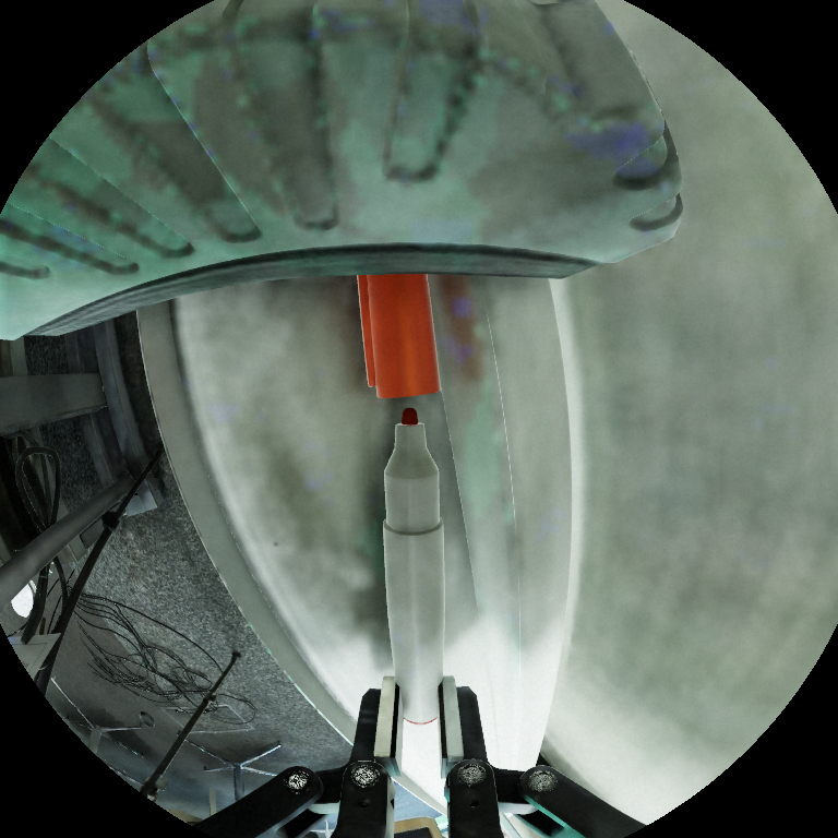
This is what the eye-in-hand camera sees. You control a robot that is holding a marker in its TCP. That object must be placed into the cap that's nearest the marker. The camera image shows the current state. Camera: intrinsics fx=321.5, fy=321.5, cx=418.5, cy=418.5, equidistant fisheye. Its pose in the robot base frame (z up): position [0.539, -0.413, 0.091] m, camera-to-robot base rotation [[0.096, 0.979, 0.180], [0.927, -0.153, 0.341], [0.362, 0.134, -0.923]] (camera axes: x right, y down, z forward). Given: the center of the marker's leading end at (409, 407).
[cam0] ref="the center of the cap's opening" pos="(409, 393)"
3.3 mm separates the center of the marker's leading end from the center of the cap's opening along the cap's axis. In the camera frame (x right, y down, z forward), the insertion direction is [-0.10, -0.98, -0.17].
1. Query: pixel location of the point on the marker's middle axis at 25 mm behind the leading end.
(412, 504)

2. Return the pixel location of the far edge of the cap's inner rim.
(408, 391)

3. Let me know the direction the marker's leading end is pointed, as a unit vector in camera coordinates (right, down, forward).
[-0.02, -0.99, -0.11]

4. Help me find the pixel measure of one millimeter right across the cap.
4.0

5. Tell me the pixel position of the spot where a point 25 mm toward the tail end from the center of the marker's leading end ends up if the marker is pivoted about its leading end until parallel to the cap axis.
(419, 501)

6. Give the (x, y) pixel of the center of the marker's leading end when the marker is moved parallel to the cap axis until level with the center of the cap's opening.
(408, 394)

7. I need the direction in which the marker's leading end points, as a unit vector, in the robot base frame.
[-0.99, 0.09, -0.04]

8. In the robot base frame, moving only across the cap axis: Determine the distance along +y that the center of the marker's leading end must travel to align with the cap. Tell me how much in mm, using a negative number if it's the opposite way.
+0.9

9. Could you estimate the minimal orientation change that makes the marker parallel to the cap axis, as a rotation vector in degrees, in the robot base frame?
[0, 2, 5]

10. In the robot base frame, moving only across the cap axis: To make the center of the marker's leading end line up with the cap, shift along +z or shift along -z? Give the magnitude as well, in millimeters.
1.8 mm -z

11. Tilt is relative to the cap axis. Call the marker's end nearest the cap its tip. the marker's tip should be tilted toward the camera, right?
yes

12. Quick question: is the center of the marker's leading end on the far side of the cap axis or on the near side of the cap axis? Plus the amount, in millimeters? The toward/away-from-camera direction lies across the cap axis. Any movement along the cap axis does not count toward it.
Hard to tell from this view: somewhere between 8.0 mm to the near side and 6.0 mm to the far side. I'd look again from closer, or from another side.
